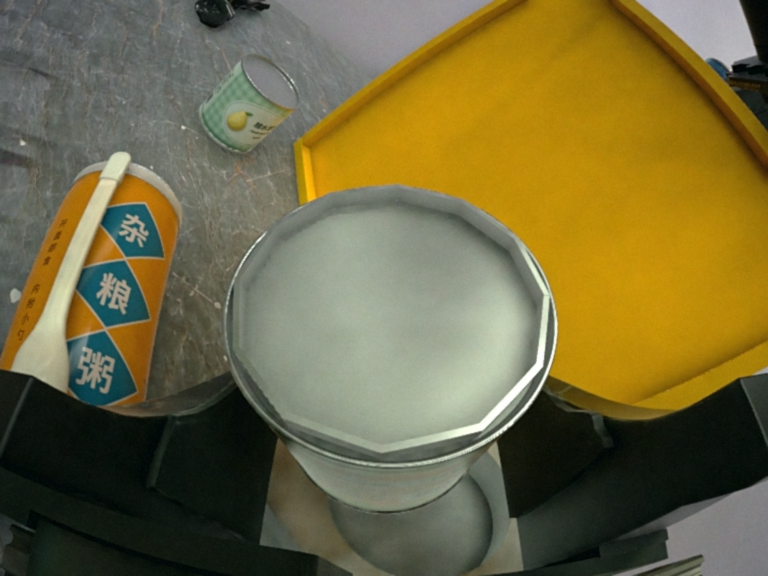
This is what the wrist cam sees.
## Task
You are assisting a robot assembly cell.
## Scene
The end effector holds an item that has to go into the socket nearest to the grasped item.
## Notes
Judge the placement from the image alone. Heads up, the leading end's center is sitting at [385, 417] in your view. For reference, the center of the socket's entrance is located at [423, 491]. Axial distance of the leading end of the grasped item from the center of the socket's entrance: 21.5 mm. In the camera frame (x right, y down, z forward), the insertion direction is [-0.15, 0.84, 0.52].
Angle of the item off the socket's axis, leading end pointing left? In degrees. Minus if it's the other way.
-1
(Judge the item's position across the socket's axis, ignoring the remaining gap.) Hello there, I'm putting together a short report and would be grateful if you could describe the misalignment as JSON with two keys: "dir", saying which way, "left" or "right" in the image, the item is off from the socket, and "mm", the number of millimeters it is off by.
{"dir": "left", "mm": 24.2}
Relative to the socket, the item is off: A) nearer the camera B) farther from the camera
B
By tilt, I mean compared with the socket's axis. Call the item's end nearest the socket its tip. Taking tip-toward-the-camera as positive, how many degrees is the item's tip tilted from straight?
-22 degrees
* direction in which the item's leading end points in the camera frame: [-0.01, 0.61, 0.79]
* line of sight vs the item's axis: 19°
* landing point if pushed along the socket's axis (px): [377, 448]
